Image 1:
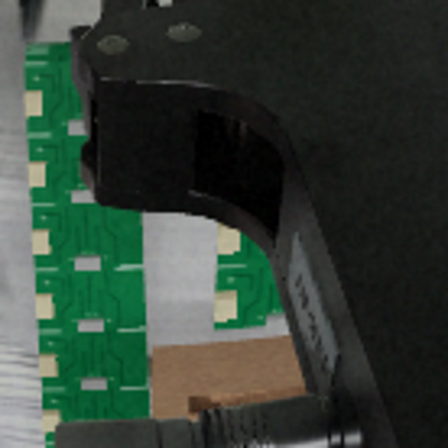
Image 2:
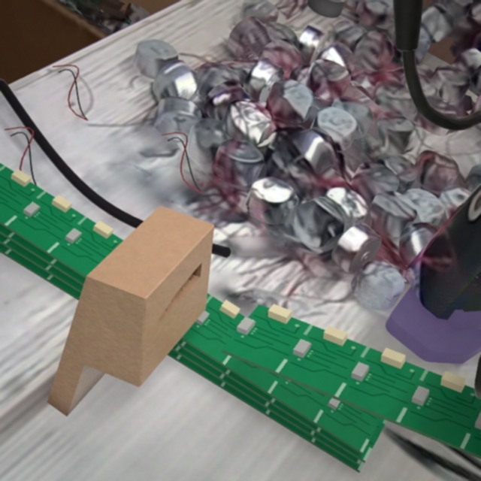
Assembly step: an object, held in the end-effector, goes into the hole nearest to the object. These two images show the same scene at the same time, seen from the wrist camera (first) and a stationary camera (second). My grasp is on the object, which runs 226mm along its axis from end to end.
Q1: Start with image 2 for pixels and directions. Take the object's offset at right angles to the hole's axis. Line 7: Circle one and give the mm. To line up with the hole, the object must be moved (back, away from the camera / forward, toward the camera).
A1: Back, away from the camera, 2.5 mm
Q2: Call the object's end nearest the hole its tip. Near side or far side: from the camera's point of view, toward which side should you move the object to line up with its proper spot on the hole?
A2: Far side
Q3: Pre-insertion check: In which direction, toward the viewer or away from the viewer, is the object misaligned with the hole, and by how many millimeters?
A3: Toward the viewer, 2.5 mm
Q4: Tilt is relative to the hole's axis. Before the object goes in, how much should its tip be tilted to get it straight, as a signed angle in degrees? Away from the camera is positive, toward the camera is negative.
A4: -1.6°
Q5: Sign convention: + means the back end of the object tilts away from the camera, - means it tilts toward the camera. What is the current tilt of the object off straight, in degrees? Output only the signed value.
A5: -1.6
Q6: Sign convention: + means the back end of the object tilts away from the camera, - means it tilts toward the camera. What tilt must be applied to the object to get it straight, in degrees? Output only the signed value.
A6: +1.6
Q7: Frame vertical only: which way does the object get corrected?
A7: Toward the top
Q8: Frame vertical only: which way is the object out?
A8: Toward the bottom
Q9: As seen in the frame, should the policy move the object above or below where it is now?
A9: Above
